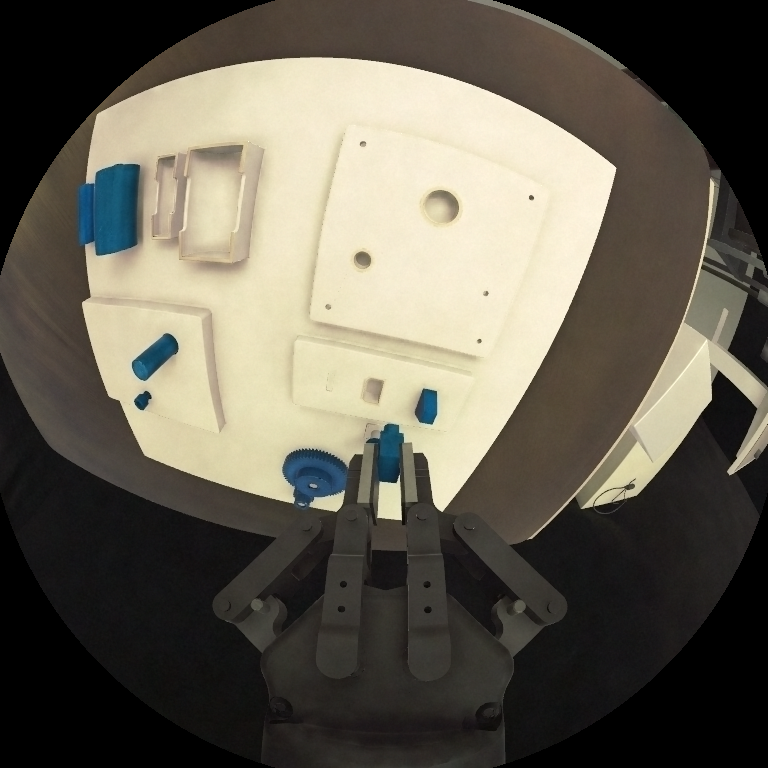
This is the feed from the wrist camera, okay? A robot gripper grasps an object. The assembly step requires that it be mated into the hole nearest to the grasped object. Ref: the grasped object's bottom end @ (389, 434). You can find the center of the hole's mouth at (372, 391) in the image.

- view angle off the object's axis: 44°
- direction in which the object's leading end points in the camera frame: [0.03, -0.55, 0.84]

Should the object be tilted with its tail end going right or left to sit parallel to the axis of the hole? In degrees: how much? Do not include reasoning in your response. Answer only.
1° right

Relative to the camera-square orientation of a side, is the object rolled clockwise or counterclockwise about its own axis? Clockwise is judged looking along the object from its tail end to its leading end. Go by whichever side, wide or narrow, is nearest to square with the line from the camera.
clockwise
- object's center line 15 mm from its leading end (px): (389, 454)
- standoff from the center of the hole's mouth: 34.0 mm
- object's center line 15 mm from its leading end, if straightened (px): (389, 454)

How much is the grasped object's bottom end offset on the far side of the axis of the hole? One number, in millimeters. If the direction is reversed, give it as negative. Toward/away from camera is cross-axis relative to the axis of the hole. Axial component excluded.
4.8

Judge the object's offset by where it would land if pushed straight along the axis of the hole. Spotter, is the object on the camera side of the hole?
No

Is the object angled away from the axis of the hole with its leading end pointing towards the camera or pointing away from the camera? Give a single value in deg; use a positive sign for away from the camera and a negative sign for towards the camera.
1
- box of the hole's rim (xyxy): [362, 378, 383, 404]

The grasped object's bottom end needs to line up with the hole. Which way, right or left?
left

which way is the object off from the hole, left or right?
right
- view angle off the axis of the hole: 36°
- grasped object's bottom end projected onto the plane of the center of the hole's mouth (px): (389, 398)
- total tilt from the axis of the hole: 2°
